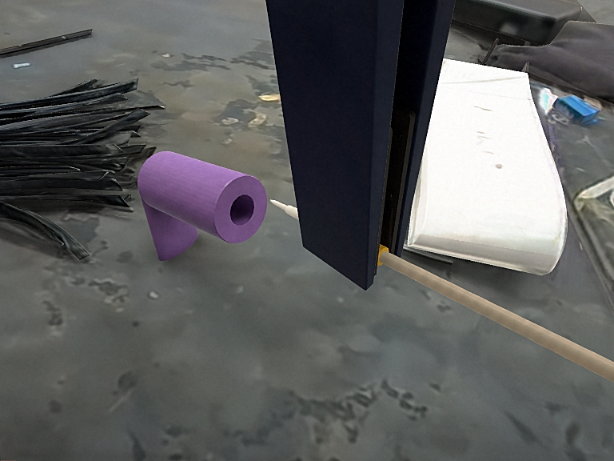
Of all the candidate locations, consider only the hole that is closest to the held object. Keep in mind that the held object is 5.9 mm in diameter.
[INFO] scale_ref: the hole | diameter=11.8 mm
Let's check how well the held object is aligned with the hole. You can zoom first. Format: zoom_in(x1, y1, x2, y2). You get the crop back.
zoom_in(210, 140, 310, 240)
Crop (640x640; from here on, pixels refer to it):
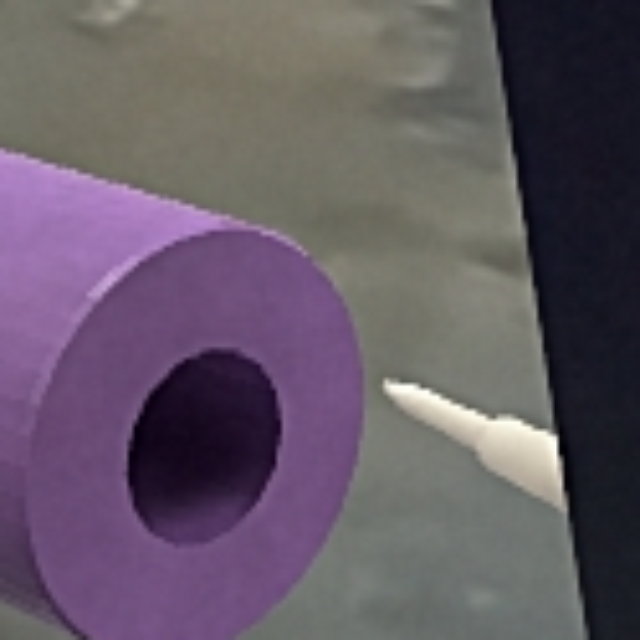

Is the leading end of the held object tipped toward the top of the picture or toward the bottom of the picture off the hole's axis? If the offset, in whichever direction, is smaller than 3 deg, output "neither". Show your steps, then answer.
Leading end at [386, 386]
10 mm back along its center line: [499, 443]
If it were straight, that would be at [512, 429]
The difference has a component of 17.4 px toward the bottom of the picture
At about 17.67 px/mm, that's 17.4 / 17.67 = 1.0 mm
Its back end leans asin(1.0 / 10) = 6° that way, so its leading end points toward the top of the picture
So: up

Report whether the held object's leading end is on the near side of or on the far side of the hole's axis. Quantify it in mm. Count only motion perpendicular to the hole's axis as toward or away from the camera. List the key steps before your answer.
Leading end at [386, 386], hole at [206, 448]
Gap along the axis ≈ 6.0 mm
Pushed straight in, it lands at [315, 362]
Its miss has a component of 73.7 px to the far side
Scale that way ≈ 11.84 px/mm
Offset = 73.7 / 11.84 = 6.2 mm
So: far side, 6.2 mm

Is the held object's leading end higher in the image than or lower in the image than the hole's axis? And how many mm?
higher, 7.0 mm

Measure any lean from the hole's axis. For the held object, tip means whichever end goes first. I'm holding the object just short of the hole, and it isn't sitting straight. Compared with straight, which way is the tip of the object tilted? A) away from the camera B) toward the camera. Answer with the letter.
A

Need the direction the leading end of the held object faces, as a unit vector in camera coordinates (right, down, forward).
[-0.70, -0.37, 0.62]
